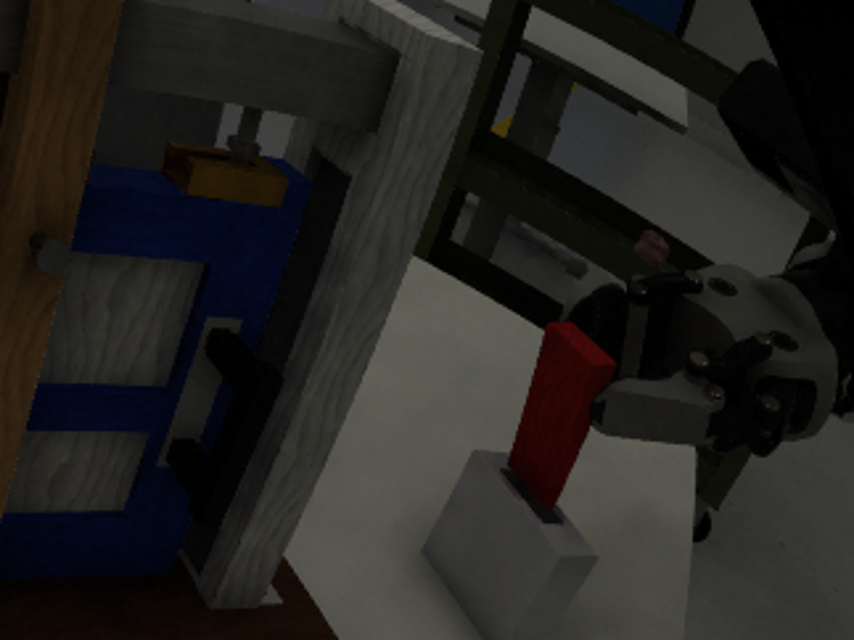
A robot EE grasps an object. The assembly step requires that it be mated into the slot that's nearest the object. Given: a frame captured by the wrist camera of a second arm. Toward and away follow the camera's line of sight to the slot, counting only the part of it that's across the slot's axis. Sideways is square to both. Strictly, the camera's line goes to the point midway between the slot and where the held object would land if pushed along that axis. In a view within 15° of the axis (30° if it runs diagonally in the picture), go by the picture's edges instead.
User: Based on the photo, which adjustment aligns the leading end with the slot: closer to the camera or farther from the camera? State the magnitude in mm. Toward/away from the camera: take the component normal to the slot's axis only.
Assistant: Unclear from this view: somewhere between 11.0 mm closer and 1.0 mm farther. I'd look again from closer, or from another side.
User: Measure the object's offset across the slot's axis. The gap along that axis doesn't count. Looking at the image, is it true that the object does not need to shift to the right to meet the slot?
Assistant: No
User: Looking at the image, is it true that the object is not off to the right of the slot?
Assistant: Yes
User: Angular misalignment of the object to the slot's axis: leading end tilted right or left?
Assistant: right
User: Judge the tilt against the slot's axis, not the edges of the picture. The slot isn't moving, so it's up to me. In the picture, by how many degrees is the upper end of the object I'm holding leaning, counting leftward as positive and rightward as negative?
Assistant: 7°
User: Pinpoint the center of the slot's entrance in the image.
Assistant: (531, 496)
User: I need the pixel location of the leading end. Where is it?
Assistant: (529, 486)
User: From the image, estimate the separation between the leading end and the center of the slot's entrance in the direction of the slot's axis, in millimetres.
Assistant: 0.9 mm
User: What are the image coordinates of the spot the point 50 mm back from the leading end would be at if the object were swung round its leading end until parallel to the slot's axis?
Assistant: (584, 385)
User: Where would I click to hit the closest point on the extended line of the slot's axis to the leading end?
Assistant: (532, 494)
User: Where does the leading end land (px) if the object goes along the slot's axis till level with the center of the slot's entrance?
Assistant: (528, 488)
